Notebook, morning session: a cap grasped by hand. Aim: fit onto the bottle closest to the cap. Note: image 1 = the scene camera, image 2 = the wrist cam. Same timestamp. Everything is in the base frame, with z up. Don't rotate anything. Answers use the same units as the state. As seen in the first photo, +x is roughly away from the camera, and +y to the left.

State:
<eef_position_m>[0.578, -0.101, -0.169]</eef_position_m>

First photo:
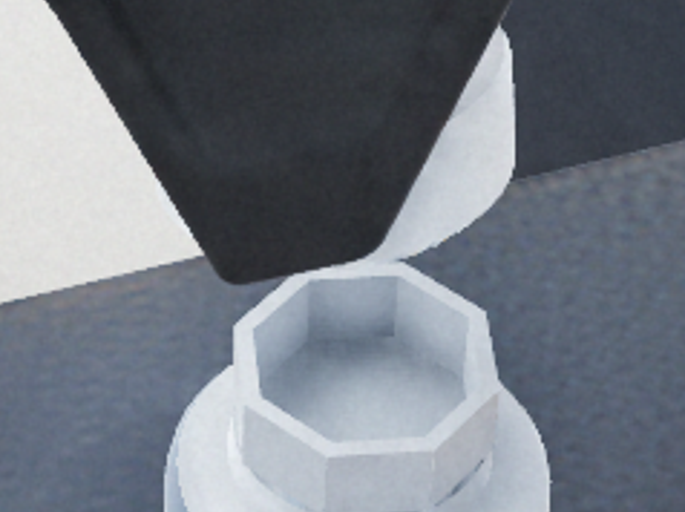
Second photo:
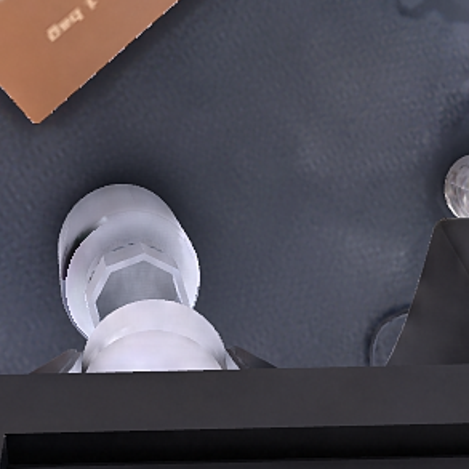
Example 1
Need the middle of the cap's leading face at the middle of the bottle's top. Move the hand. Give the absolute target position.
[0.577, -0.104, -0.188]
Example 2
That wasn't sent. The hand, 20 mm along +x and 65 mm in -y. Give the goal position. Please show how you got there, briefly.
Now at [0.578, -0.101, -0.169]
Move by [0.020, -0.065, 0.000]
x: 0.578 + 0.020 = 0.598
y: -0.101 - 0.065 = -0.166
z: -0.169 + 0.000 = -0.169
Answer: [0.598, -0.166, -0.169]
